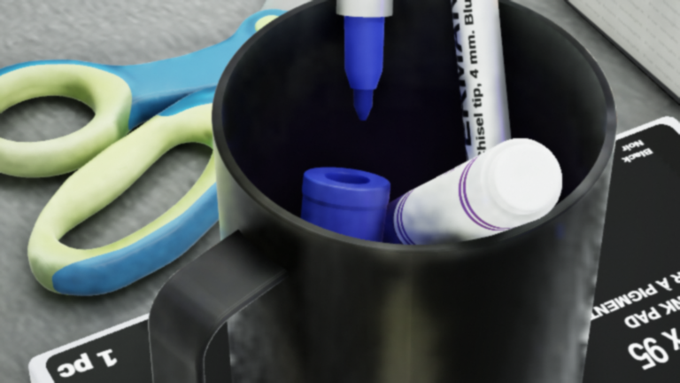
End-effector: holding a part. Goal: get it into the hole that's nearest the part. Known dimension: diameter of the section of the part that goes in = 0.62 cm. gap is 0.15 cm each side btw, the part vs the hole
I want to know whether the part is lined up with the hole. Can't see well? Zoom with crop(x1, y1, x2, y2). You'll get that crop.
crop(230, 0, 520, 290)
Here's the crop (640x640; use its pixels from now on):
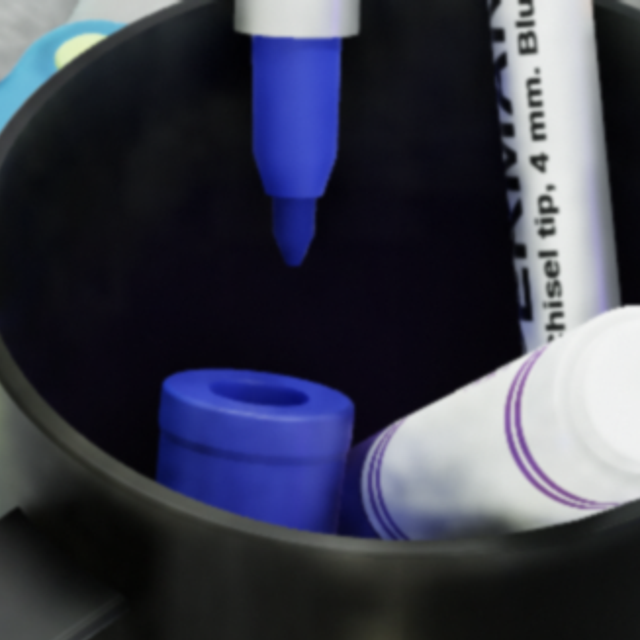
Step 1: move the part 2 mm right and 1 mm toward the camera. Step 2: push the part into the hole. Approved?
Not yet. That move goes the wrong way. Swing the part's tail end 5 deg right and 3 deg toward the camera, pivoting on its leading end. Move the part 2 mm left and 1 mm toward the camera. Then slide it straight in.
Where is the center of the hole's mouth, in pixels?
(258, 393)
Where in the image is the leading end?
(293, 264)
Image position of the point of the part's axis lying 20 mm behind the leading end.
(297, 61)
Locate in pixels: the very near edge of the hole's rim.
(257, 404)
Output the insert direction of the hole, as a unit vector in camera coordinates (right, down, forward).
[-0.11, 0.97, 0.24]
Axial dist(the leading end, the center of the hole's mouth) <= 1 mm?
no
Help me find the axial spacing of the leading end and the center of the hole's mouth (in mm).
13 mm
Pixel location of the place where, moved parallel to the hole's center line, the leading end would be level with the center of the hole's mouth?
(278, 391)
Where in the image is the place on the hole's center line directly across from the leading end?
(273, 265)
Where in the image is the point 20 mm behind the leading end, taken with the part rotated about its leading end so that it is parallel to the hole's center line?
(316, 64)
